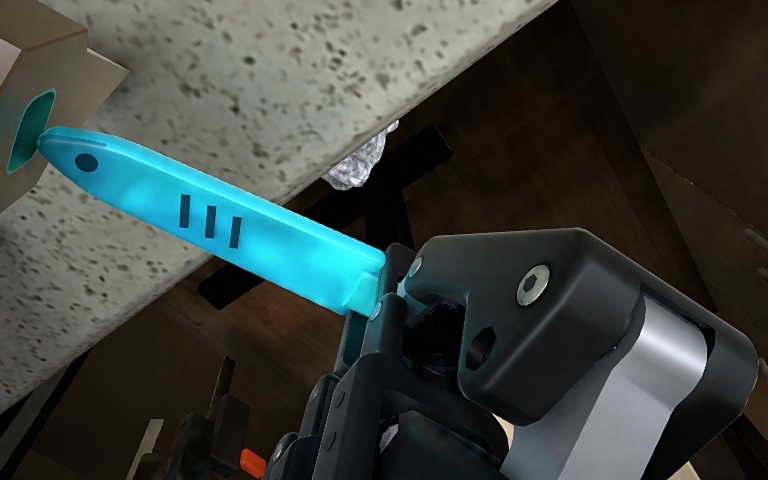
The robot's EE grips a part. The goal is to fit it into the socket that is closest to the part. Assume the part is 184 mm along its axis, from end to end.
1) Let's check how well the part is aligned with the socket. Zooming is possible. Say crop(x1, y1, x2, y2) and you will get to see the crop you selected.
crop(0, 10, 260, 270)
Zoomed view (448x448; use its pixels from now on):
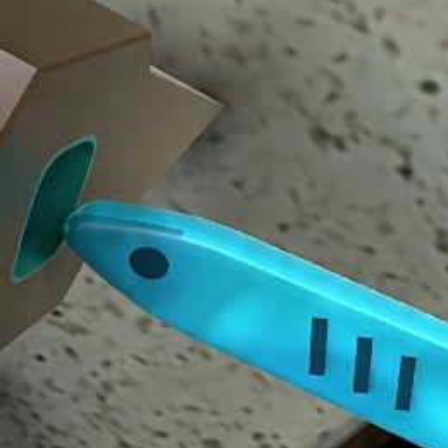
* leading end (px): [70, 217]
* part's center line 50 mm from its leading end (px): [405, 373]
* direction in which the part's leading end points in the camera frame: [-0.83, -0.43, -0.37]
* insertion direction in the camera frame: [-0.83, -0.44, -0.33]
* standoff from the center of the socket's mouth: 2.8 mm
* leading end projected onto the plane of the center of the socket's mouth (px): [49, 207]

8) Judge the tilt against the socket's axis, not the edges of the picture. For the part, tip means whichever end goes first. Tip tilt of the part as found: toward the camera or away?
As found, the tip is tilted 2° toward the camera.

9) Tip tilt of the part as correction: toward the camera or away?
As correction, the tip should be tilted 2° away from the camera.

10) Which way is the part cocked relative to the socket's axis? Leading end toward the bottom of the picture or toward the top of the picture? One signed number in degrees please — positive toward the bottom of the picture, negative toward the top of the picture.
1

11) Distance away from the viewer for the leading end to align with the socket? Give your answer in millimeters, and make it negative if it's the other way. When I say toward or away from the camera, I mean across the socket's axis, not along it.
2.0

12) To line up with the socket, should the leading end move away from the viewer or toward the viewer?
away
